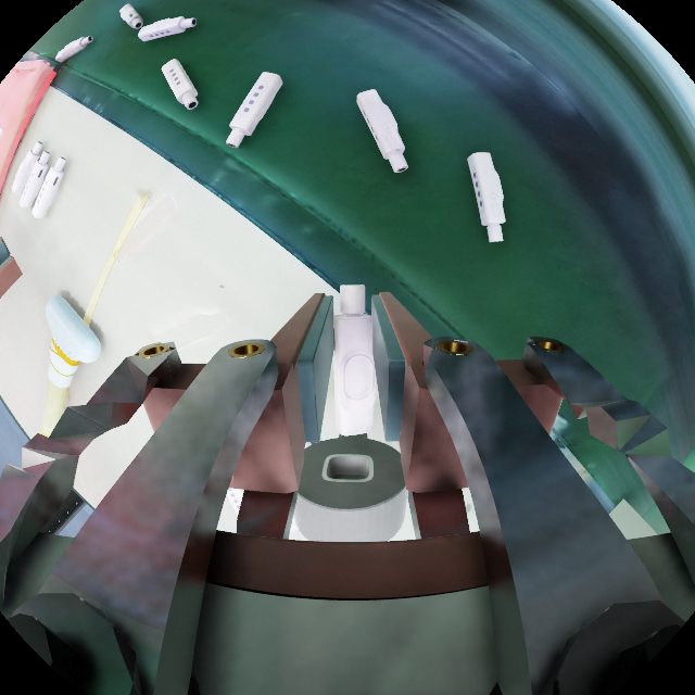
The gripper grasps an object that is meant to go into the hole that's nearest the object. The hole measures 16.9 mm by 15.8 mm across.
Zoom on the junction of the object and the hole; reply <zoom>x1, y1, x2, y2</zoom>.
<zoom>220, 270, 450, 500</zoom>
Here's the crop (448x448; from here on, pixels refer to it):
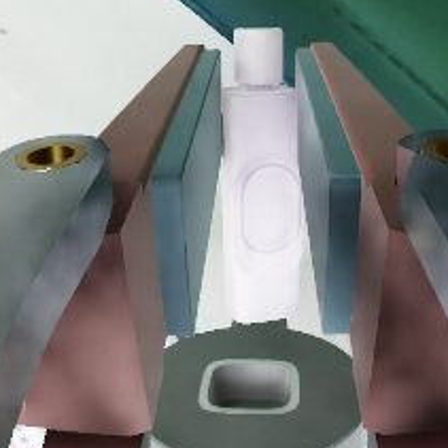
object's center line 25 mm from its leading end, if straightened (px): (259, 194)
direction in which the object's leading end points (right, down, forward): [0.02, 0.97, 0.25]

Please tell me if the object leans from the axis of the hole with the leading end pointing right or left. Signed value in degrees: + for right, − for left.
0
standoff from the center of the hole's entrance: 13.5 mm
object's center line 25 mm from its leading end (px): (260, 195)
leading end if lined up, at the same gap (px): (248, 330)

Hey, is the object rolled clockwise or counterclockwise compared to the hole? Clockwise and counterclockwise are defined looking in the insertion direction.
counterclockwise

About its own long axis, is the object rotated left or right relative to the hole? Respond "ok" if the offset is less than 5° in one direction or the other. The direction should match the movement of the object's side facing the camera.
right

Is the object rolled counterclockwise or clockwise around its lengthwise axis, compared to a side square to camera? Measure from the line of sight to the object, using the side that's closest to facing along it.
counterclockwise

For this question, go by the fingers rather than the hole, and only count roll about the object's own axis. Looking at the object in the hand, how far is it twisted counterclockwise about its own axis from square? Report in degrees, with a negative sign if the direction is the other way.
+15

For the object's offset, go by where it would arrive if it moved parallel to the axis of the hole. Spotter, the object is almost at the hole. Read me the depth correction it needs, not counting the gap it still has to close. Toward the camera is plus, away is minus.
+8.9 mm

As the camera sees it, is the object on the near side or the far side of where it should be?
the far side
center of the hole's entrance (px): (249, 385)
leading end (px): (261, 308)
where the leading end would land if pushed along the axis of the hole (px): (262, 360)
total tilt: 1°
